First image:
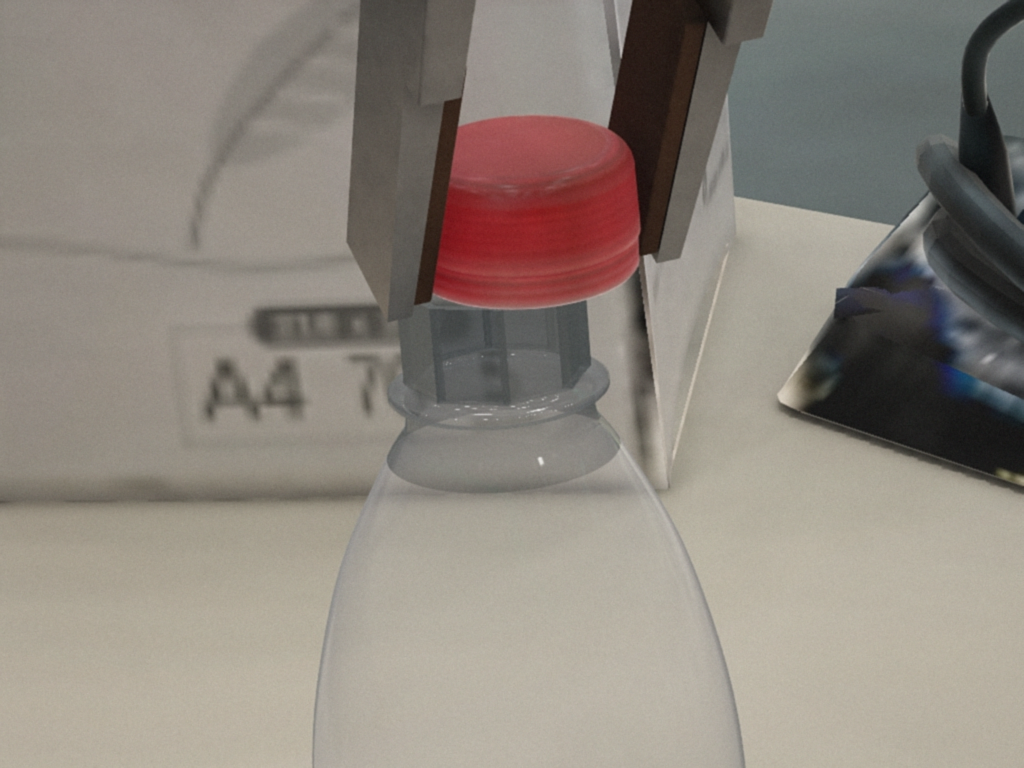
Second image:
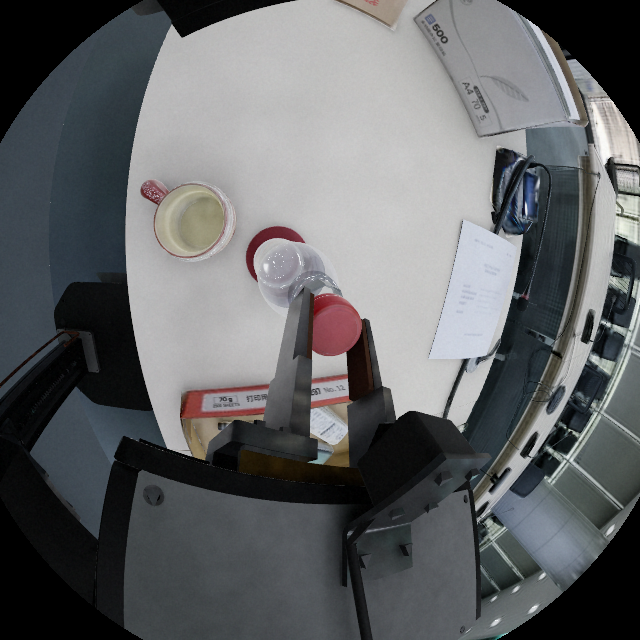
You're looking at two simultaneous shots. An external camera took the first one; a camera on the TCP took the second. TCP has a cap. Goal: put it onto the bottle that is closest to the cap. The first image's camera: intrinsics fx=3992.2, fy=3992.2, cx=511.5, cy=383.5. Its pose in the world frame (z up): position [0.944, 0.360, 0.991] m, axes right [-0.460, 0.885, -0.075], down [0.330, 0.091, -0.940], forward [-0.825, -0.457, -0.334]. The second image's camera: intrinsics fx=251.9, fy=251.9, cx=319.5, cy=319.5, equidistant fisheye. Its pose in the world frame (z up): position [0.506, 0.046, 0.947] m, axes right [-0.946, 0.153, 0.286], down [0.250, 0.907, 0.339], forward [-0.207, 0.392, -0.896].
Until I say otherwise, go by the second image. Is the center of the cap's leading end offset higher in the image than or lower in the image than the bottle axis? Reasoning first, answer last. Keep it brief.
Leading end at (326, 318), bottle at (324, 306)
Gap along the axis ≈ 2.9 mm
Pushed straight on, it lands at (324, 317)
Its miss has a component of 10.8 px toward the bottom of the picture
Scale that way ≈ 1.62 px/mm
Offset = 10.8 / 1.62 = 6.7 mm
So: lower

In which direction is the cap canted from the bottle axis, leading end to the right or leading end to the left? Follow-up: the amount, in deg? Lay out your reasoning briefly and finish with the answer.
Leading end at (326, 318)
10 mm back along its center line: (330, 326)
If it were straight, that would be at (331, 325)
The difference has a component of 0.7 px to the left
At about 1.75 px/mm, that's 0.7 / 1.75 = 0.4 mm
Its tail end leans asin(0.4 / 10) = 2° that way, so its leading end points to the right
So: 2° right

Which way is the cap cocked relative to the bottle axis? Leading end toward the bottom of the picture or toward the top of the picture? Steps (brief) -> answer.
Leading end at (326, 318)
10 mm back along its center line: (330, 326)
If it were straight, that would be at (331, 325)
The difference has a component of 1.0 px toward the bottom of the picture
At about 1.71 px/mm, that's 1.0 / 1.71 = 0.6 mm
Its tail end leans asin(0.6 / 10) = 3° that way, so its leading end points toward the top of the picture
So: up

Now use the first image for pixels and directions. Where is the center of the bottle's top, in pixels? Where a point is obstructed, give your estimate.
(490, 281)

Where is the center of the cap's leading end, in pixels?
(527, 267)

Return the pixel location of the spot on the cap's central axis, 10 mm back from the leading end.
(523, 201)

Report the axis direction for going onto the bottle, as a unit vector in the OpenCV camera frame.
[0.08, 0.94, 0.33]

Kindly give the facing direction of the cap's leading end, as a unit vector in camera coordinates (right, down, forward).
[0.06, 0.92, 0.40]

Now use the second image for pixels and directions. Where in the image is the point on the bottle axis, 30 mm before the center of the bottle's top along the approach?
(343, 325)

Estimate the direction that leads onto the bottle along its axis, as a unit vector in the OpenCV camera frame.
[-0.29, -0.34, 0.90]

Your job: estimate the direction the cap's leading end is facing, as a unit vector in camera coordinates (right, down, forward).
[-0.24, -0.40, 0.89]

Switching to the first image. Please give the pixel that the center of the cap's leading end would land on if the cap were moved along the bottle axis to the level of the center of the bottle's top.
(528, 286)

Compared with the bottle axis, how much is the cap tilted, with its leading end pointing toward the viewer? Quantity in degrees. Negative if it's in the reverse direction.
-4

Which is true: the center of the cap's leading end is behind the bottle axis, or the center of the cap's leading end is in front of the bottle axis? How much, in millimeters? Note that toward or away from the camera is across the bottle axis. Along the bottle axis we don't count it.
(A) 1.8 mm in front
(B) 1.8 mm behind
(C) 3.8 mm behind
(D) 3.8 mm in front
D

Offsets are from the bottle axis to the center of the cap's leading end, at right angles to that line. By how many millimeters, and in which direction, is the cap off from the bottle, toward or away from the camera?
3.8 mm toward the camera
